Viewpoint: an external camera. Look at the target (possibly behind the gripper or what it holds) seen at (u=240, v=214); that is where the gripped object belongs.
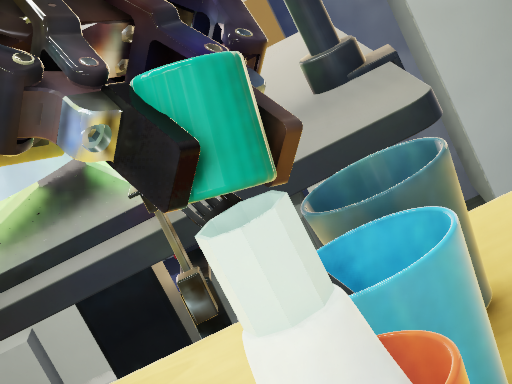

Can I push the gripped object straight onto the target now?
No. Tilt the gripped object's back end 12° left and 11° toward the camera, pivoting on its lower end. Move the gripped object 2.7 mm right and 2.1 mm toward the camera. Then guide it straight on.
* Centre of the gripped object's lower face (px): (219, 195)
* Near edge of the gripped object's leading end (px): (222, 195)
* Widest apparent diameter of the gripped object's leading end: 121 px
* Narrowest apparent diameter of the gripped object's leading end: 1 px
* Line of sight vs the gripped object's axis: 89°
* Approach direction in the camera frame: [0.44, 0.87, 0.22]
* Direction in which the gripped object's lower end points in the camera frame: [0.26, 0.97, 0.02]
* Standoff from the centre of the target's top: 7.3 mm
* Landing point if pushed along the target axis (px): (231, 217)
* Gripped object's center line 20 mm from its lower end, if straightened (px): (187, 133)
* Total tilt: 17°
